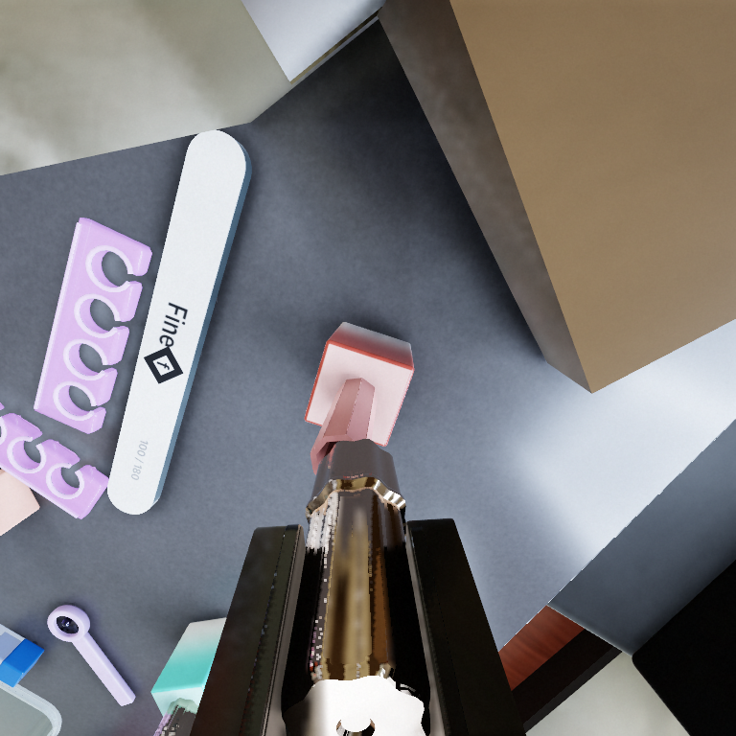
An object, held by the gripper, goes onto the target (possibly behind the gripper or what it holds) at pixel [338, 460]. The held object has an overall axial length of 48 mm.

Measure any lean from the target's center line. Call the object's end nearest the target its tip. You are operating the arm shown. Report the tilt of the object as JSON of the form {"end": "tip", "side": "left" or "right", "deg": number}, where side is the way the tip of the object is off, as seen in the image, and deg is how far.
{"end": "tip", "side": "left", "deg": 5}
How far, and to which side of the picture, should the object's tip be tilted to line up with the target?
5° to the right
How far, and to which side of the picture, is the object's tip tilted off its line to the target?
5° to the left
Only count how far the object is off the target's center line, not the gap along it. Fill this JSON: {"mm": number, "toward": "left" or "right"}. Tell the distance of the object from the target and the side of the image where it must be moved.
{"mm": 4.6, "toward": "left"}
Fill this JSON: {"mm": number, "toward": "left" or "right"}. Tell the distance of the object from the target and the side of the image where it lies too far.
{"mm": 4.6, "toward": "right"}
